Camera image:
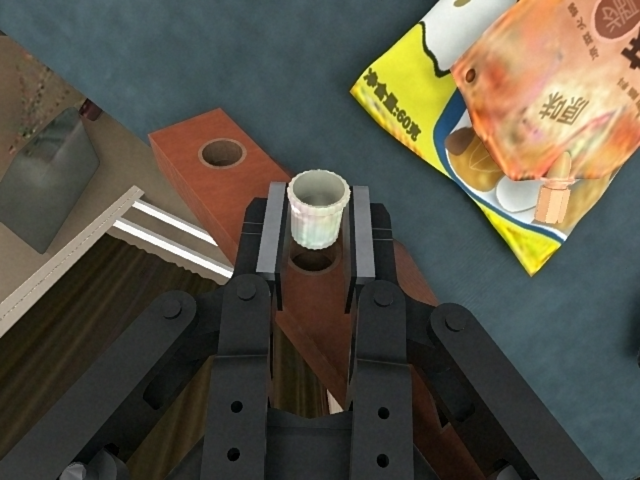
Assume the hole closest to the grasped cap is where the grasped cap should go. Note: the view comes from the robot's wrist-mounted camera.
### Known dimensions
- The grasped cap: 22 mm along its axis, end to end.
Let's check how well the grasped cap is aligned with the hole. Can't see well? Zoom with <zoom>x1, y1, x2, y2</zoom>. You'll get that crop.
<zoom>220, 160, 380, 320</zoom>
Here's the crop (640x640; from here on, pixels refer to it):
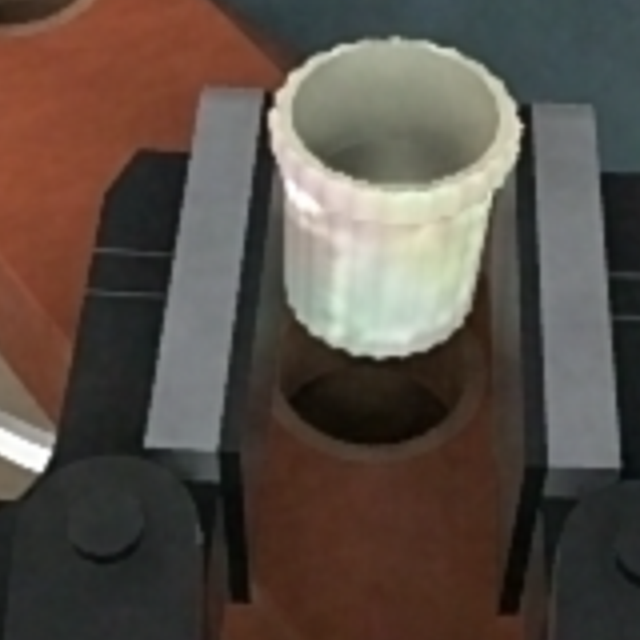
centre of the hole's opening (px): [370, 366]
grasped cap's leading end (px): [378, 298]
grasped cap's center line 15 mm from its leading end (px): [384, 175]
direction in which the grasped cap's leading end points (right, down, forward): [-0.04, 0.66, 0.75]
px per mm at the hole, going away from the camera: 8.5
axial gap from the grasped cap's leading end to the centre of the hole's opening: 12.5 mm
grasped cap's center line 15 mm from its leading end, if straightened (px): [385, 183]
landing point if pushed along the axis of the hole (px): [373, 381]
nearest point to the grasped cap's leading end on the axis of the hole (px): [375, 283]
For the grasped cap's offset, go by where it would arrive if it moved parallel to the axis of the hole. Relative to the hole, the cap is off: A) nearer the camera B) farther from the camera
A
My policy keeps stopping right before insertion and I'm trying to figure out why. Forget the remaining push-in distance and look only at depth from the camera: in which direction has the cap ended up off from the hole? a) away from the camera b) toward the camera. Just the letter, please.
b
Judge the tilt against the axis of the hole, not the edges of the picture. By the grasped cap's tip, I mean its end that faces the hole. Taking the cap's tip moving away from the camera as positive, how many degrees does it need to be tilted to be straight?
4°
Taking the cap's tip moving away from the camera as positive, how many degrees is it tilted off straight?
-4°
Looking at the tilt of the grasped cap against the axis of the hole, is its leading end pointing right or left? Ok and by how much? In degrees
0°
